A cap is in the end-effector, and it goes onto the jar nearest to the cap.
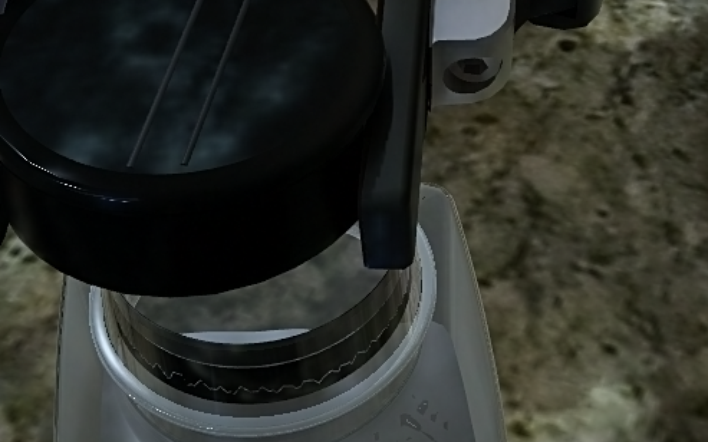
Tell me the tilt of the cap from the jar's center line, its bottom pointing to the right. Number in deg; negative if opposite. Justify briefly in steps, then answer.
Bottom at (197, 151)
10 mm back along its center line: (189, 101)
If it were straight, that would be at (188, 102)
The difference has a component of 1.1 px to the right
At about 7.41 px/mm, that's 1.1 / 7.41 = 0.1 mm
Its rear end leans asin(0.1 / 10) = 1° that way, so its bottom points to the left
Answer: -1
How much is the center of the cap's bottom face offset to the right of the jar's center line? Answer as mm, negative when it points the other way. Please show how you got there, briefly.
Bottom at (197, 151), jar at (255, 222)
Gap along the axis ≈ 20.0 mm
Pushed straight on, it lands at (214, 240)
Its miss has a component of 43.8 px to the left
Scale that way ≈ 6.65 px/mm
Offset = 43.8 / 6.65 = 6.6 mm
Answer: -6.6
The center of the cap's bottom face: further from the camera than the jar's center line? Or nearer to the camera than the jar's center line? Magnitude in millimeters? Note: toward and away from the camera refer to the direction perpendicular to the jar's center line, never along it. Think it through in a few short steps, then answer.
Bottom at (197, 151), jar at (255, 222)
Gap along the axis ≈ 20.0 mm
Pushed straight on, it lands at (214, 240)
Its miss has a component of 10.7 px nearer to the camera
Scale that way ≈ 4.93 px/mm
Offset = 10.7 / 4.93 = 2.2 mm
Answer: 2.2 mm nearer
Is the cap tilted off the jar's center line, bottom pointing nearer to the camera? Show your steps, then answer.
If it were straight, the cap would be seen about 44° from end-on
It's seen about 46° from end-on
Its rear end leans 46 - 44 = 2° further from the camera, so its bottom points nearer to the camera
Answer: yes
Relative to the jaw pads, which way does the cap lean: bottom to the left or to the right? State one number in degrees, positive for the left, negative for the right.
0
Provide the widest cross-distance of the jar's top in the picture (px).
320
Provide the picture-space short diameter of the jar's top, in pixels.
237
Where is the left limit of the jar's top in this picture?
(92, 251)
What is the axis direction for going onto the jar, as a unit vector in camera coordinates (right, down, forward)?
[-0.04, 0.70, 0.72]
